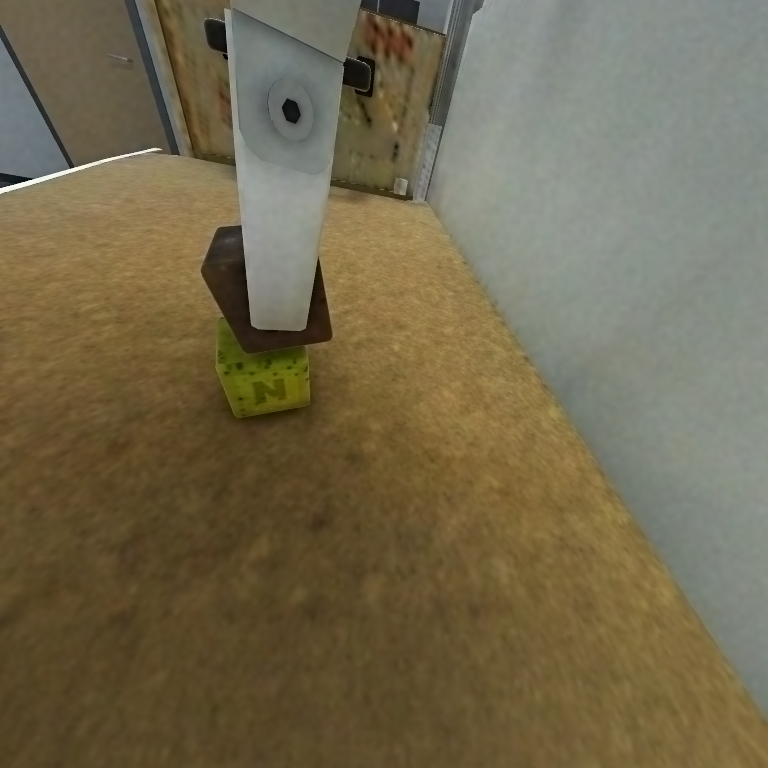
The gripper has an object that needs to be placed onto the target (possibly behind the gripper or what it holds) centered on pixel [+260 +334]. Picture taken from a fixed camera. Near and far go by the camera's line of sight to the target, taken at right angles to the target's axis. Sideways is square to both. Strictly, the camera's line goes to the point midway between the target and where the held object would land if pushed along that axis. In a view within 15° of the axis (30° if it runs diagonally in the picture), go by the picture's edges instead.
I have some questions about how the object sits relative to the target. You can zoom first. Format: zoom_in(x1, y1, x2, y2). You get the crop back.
zoom_in(140, 210, 420, 490)
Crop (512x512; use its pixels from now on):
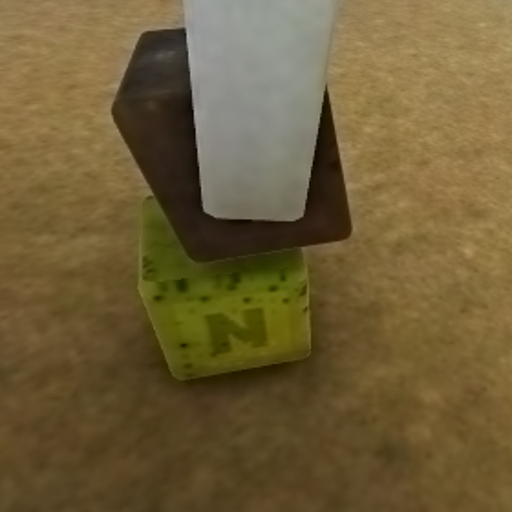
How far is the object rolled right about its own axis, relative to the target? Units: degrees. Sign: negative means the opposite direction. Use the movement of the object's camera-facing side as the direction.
-7
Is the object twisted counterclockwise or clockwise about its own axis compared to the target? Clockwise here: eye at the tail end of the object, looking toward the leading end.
Clockwise
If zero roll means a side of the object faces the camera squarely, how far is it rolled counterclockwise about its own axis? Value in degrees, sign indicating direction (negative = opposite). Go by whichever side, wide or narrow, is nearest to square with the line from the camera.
-9
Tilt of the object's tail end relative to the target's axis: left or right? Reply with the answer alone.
Left
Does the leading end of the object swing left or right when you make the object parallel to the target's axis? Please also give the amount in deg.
Left, 10 degrees
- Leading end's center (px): [273, 209]
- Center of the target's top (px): [220, 228]
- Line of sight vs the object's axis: 55 degrees
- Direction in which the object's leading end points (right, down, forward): [0.00, 0.65, 0.76]
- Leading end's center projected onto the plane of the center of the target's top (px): [275, 226]
